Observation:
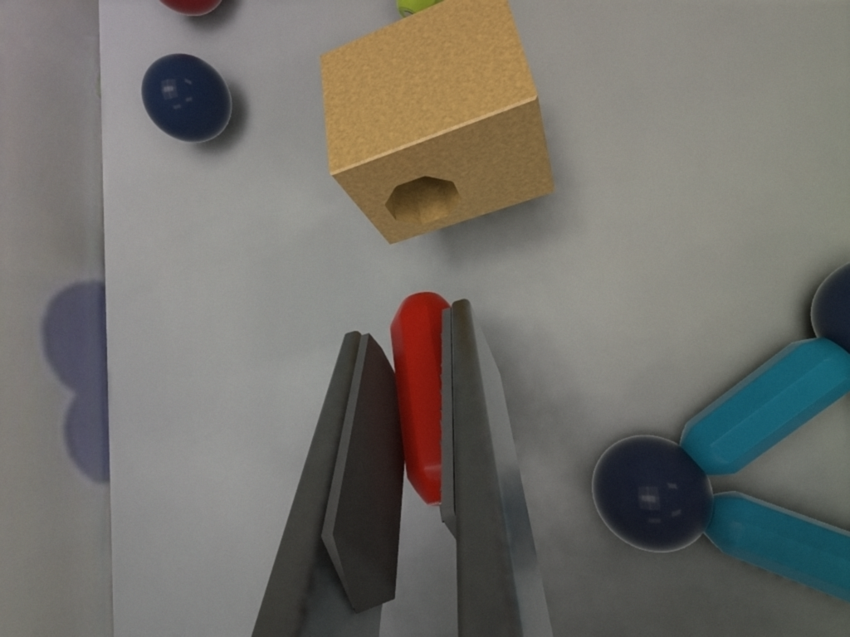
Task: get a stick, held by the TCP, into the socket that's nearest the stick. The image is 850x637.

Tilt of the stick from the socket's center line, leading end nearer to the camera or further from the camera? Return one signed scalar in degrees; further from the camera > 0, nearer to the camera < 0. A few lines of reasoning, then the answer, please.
If it were straight, the stick would be seen about 64° from end-on
It's seen about 61° from end-on
Its rear end leans 64 - 61 = 3° nearer to the camera, so its leading end points further from the camera
So: +3
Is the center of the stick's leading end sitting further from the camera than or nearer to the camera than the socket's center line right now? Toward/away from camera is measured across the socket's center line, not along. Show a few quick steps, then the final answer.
Leading end at (422, 301), socket at (423, 201)
Gap along the axis ≈ 21.0 mm
Pushed straight in, it lands at (411, 235)
Its miss has a component of 31.2 px further from the camera
Scale that way ≈ 2.17 px/mm
Offset = 31.2 / 2.17 = 14.4 mm
So: further
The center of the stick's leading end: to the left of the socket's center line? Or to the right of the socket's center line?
left
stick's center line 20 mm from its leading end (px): (432, 372)
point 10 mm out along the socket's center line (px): (428, 234)
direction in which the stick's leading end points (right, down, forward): [-0.13, -0.88, 0.45]
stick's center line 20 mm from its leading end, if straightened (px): (433, 373)
